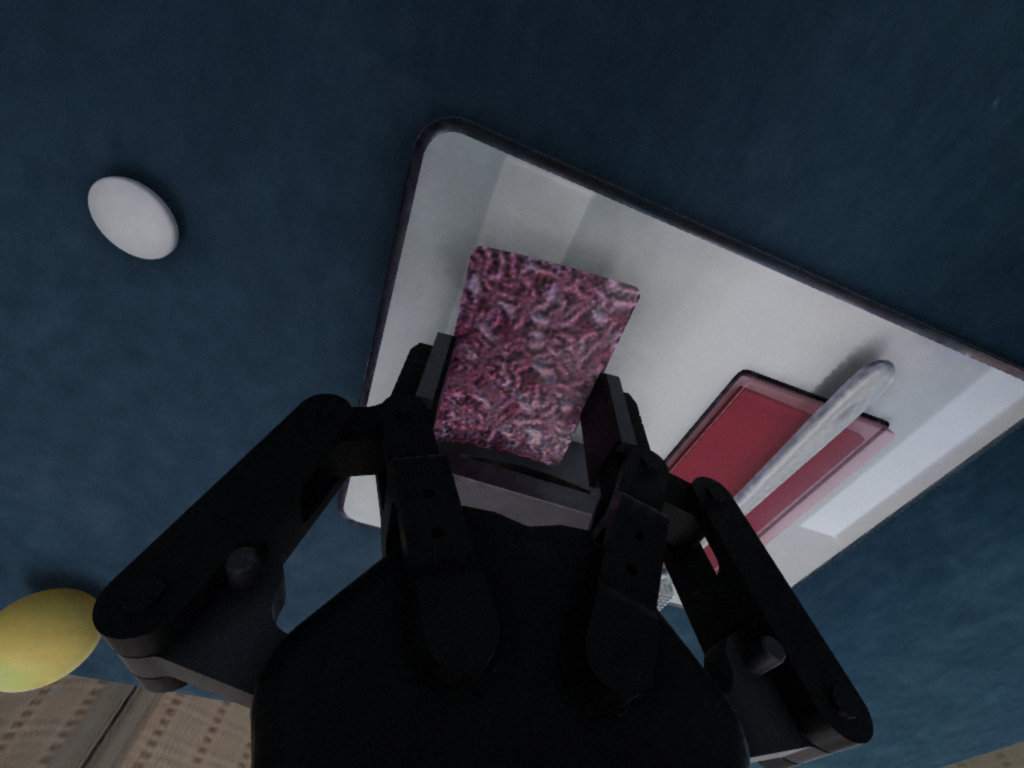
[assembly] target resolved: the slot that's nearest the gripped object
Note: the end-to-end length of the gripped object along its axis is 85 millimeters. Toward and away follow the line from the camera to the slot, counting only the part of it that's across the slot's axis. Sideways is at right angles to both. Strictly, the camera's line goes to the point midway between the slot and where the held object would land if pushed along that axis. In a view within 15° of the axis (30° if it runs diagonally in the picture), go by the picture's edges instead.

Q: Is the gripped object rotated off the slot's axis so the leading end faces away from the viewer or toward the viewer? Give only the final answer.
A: Away
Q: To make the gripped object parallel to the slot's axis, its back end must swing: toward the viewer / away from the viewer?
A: Away
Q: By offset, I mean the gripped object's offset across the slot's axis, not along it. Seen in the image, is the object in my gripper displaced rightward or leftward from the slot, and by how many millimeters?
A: Leftward, 17.1 mm
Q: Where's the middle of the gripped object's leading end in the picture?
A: (496, 451)
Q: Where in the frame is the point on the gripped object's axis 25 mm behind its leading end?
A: (511, 408)
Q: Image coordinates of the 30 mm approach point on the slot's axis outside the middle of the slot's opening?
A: (559, 422)
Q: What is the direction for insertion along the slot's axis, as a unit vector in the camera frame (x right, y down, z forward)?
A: [-0.36, 0.77, 0.54]
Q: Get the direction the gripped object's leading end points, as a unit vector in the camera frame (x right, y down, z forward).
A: [-0.26, 0.77, 0.58]
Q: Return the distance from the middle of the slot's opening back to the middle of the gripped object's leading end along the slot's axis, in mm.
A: 3.3
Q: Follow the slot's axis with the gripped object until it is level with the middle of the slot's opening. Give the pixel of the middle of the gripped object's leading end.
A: (493, 457)
